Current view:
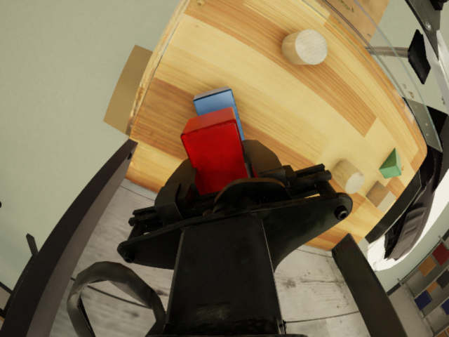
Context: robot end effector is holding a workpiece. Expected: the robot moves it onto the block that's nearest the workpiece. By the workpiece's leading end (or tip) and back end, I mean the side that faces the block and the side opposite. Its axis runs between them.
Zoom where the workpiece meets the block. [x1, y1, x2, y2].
[150, 60, 320, 230]
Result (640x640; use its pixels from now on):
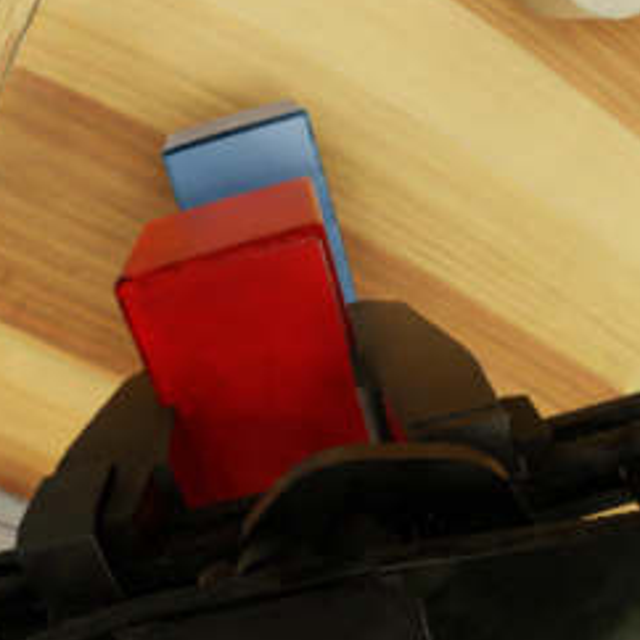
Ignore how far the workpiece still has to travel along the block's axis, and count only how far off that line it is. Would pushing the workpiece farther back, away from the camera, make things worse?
Yes
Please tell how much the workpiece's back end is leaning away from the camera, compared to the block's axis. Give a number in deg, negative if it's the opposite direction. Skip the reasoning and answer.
1.3
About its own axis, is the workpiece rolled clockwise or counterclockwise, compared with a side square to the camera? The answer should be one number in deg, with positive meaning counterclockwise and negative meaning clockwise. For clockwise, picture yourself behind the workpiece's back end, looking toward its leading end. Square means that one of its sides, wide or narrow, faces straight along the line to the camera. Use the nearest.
14.3
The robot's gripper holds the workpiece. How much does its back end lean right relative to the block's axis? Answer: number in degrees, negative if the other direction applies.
-3.7
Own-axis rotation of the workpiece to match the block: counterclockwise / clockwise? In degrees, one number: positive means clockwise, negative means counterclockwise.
0.3
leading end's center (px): [275, 356]
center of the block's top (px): [276, 273]
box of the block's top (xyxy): [157, 106, 380, 421]
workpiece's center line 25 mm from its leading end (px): [278, 429]
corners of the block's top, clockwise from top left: [157, 151], [307, 106], [380, 384], [249, 421]
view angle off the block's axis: 18.5°
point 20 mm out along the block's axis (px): [285, 309]
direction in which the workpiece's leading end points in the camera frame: [-0.02, -0.51, 0.86]
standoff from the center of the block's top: 19 mm
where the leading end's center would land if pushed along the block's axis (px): [268, 316]
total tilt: 3.9°
